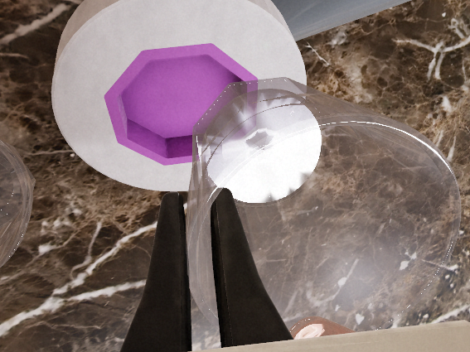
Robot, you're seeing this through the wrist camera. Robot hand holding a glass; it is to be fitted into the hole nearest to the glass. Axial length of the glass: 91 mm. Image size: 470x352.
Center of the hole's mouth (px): (185, 112)
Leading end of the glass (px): (259, 143)
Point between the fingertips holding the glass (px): (196, 203)
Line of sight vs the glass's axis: 25°
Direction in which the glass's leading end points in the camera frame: [-0.15, -0.45, 0.88]
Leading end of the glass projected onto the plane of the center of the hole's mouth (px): (246, 99)
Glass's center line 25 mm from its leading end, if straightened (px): (271, 182)

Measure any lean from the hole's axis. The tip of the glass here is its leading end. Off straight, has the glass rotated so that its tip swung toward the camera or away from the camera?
Away from the camera

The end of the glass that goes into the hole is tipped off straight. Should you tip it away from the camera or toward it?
toward

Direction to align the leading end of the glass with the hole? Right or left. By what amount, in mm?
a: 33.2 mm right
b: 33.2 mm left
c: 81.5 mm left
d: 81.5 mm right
b

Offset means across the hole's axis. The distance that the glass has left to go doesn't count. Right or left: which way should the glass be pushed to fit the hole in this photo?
It should be pushed to the left.
